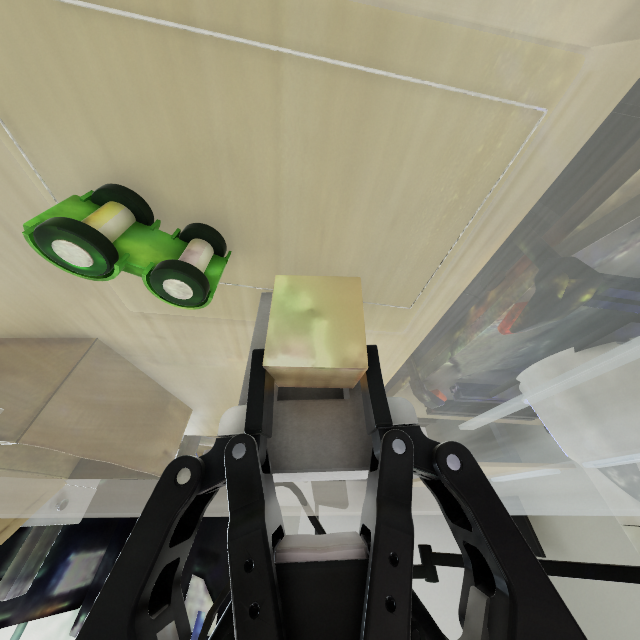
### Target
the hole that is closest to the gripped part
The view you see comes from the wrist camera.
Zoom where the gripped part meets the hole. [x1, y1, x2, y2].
[190, 280, 370, 460]
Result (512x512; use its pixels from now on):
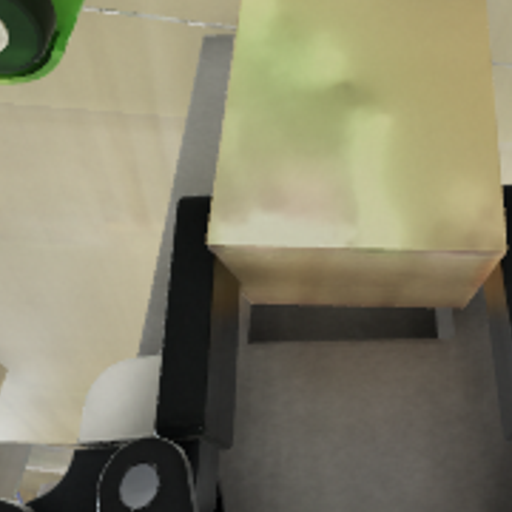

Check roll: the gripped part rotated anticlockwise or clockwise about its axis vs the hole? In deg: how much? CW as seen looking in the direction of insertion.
Clockwise, 3°

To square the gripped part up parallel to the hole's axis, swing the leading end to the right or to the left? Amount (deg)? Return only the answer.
0°

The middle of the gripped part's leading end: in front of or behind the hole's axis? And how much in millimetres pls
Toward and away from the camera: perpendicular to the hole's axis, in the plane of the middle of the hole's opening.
Behind, 6.1 mm

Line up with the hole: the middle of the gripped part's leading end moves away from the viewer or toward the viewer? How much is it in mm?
Toward, 6.1 mm

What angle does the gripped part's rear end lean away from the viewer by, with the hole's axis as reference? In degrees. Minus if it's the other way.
-13

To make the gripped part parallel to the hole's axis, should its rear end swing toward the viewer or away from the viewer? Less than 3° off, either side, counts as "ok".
Away

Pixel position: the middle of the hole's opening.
(340, 231)

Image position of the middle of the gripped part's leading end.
(360, 195)

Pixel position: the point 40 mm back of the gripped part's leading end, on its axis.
(360, 119)

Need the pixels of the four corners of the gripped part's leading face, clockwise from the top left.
(270, 98), (455, 103), (465, 309), (249, 304)

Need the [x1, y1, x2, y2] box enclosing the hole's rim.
[225, 143, 455, 343]

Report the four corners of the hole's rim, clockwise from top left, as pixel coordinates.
(248, 146), (432, 143), (455, 338), (225, 343)

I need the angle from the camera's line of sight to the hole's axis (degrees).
30°

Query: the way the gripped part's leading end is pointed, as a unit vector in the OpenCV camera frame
[-0.01, 0.46, 0.89]

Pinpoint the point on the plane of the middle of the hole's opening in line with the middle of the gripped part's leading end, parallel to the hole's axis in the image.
(360, 209)

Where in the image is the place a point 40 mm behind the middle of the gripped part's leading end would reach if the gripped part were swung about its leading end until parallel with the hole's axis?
(360, 80)
